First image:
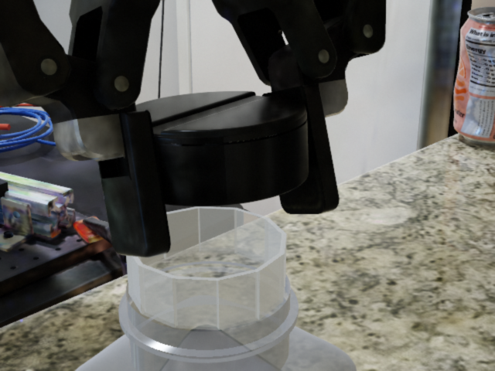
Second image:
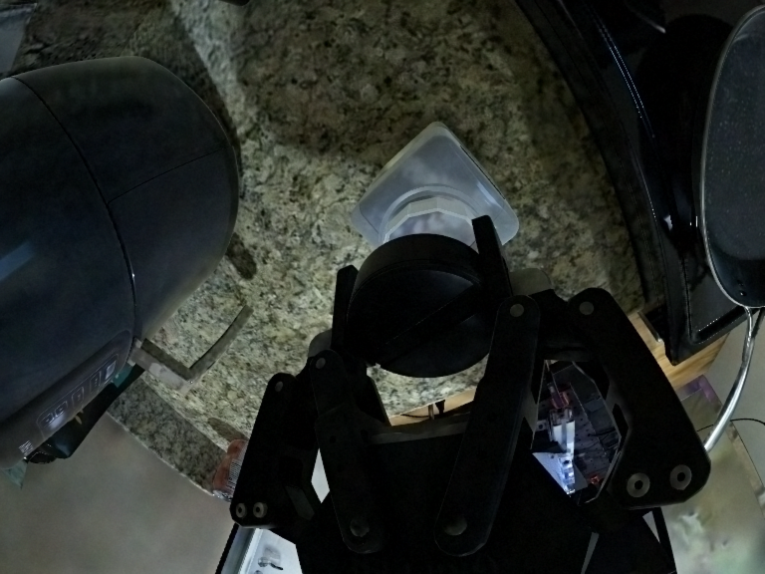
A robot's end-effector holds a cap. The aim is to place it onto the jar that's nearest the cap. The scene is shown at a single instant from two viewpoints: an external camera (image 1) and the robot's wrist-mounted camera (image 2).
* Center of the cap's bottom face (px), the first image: (216, 177)
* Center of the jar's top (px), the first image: (206, 239)
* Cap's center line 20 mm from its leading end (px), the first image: (212, 110)
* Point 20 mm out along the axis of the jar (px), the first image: (205, 176)
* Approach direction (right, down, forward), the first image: [0.00, 0.92, 0.40]
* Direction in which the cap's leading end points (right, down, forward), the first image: [0.05, 0.95, 0.30]
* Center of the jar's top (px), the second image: (435, 262)
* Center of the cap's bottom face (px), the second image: (424, 293)
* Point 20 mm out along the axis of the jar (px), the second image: (435, 287)
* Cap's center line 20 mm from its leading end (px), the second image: (424, 331)
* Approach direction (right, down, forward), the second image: [0.14, -0.51, 0.85]
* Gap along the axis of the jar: 17.5 mm
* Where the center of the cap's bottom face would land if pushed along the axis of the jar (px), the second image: (426, 271)
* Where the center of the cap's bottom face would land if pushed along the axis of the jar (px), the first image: (217, 231)

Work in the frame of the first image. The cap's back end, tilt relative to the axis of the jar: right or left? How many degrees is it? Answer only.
Left, 2.4°

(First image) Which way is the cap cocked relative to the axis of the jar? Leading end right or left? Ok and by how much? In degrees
Right, 2.4°

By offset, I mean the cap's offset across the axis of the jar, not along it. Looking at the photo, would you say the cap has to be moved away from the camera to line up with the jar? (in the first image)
No

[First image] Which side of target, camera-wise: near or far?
Far.

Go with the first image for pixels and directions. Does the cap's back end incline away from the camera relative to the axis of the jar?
Yes

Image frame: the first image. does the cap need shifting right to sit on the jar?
no
